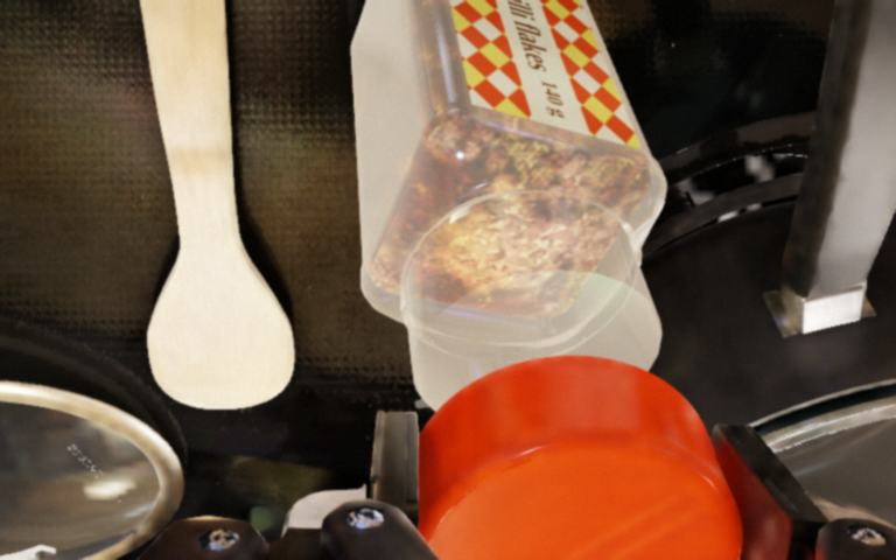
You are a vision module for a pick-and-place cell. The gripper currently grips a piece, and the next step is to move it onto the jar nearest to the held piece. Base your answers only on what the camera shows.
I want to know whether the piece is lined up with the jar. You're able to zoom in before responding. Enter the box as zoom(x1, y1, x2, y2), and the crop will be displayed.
zoom(280, 110, 730, 560)
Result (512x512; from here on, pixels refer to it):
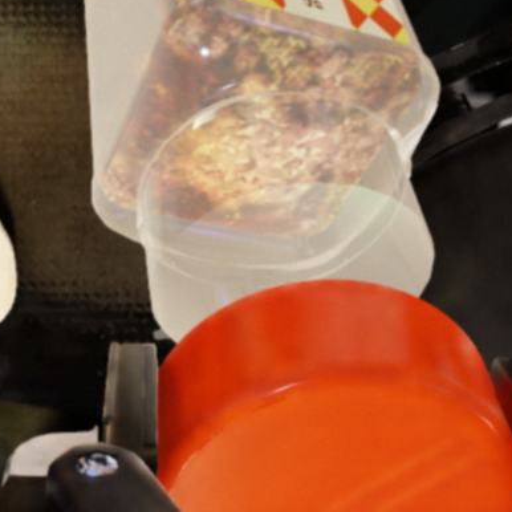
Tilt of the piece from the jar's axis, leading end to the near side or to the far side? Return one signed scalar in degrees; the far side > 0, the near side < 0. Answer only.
18.8
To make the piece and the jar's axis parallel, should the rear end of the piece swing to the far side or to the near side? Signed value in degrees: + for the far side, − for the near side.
18.8
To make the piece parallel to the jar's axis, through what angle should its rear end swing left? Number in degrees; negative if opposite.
-0.7
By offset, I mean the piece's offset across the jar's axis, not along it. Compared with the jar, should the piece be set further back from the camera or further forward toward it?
Further forward
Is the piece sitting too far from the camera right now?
Yes
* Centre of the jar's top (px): (292, 284)
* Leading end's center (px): (317, 424)
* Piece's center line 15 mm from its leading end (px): (330, 490)
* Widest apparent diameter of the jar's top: 286 px
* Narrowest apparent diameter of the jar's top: 177 px
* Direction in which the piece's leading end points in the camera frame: [-0.03, -0.46, 0.89]
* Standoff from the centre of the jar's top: 25.3 mm
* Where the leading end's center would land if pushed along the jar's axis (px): (289, 303)
